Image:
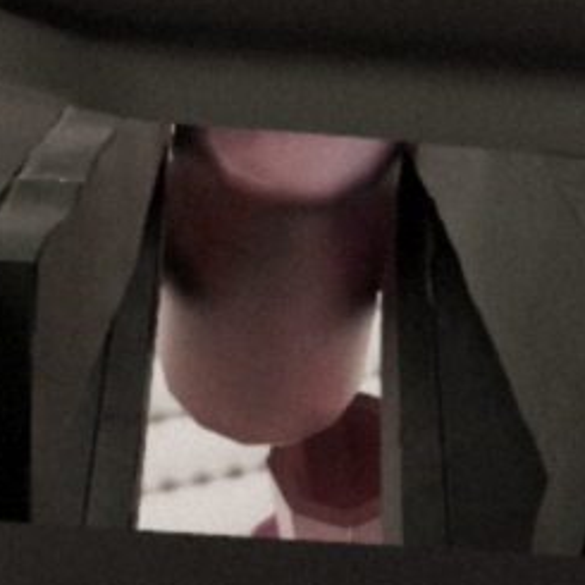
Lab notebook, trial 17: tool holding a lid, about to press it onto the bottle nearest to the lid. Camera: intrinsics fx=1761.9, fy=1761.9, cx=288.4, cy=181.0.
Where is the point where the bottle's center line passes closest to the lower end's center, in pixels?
(337, 399)
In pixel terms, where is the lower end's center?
(261, 352)
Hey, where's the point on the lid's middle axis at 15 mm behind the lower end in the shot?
(274, 252)
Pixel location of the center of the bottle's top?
(343, 456)
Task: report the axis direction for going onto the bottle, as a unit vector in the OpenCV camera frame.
[0.07, 0.56, 0.83]
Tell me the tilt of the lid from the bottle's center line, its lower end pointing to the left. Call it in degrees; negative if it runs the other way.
+8
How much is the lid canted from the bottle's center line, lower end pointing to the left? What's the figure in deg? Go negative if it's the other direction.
+8
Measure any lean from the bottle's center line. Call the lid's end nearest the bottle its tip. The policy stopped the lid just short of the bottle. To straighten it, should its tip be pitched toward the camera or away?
Its tip should be pitched toward the camera.
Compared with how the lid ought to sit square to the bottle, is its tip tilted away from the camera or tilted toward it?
Away from the camera
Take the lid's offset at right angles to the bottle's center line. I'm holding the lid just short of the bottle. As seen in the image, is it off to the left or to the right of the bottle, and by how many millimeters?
To the left, 5.1 mm
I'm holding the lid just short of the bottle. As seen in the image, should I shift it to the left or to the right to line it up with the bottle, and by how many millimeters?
To the right, 5.1 mm
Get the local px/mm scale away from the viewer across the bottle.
11.6
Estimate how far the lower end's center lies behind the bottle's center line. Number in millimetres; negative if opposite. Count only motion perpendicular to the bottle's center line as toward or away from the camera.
+4.9
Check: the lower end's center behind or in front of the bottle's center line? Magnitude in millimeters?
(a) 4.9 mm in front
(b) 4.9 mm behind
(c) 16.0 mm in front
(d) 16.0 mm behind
b
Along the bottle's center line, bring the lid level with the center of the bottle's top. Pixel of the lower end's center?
(272, 410)
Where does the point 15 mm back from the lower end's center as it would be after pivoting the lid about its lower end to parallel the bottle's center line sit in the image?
(242, 247)
